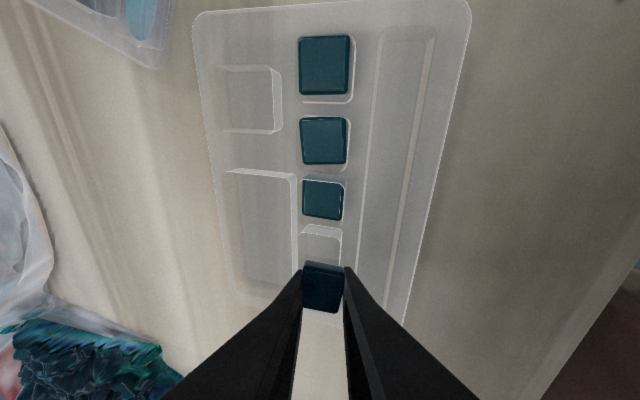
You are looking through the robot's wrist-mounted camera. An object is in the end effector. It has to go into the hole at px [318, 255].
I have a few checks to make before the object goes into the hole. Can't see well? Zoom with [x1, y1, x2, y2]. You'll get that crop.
[260, 210, 380, 330]
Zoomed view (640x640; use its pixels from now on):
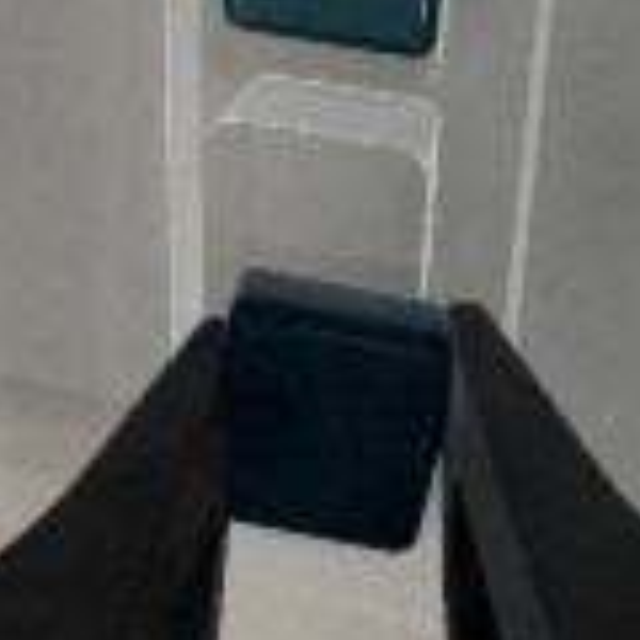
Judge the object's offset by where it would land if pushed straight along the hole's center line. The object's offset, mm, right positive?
6.2 mm
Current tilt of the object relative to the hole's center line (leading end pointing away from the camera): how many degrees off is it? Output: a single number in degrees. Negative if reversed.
17
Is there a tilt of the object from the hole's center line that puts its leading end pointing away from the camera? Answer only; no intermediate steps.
Yes
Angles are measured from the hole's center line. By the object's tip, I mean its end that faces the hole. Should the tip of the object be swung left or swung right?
It should be swung right.
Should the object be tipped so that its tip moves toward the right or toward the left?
Its tip should move toward the right.
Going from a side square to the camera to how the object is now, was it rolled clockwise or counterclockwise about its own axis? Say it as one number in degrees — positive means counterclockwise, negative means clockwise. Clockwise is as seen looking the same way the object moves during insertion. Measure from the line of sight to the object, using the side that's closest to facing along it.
-11
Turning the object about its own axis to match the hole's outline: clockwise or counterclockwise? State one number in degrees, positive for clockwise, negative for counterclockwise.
-8
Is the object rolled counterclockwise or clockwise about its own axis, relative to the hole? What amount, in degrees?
Clockwise, 8 degrees
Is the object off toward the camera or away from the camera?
away from the camera
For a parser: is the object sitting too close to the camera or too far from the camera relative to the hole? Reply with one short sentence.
It is too far from the camera.
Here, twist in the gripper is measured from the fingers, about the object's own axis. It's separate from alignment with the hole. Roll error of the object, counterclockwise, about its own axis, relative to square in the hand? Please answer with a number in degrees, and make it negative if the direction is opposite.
-10
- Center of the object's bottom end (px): [325, 378]
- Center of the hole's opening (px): [309, 240]
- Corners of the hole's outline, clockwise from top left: [199, 116], [433, 154], [416, 359], [200, 316]
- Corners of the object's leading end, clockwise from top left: [239, 255], [455, 299], [408, 499], [197, 456]
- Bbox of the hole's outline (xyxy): [199, 116, 433, 359]
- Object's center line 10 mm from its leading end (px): [324, 437]
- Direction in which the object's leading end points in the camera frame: [0.01, -0.14, 0.99]
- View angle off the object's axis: 28 degrees
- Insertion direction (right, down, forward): [0.25, -0.35, 0.90]
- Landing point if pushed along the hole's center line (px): [343, 327]
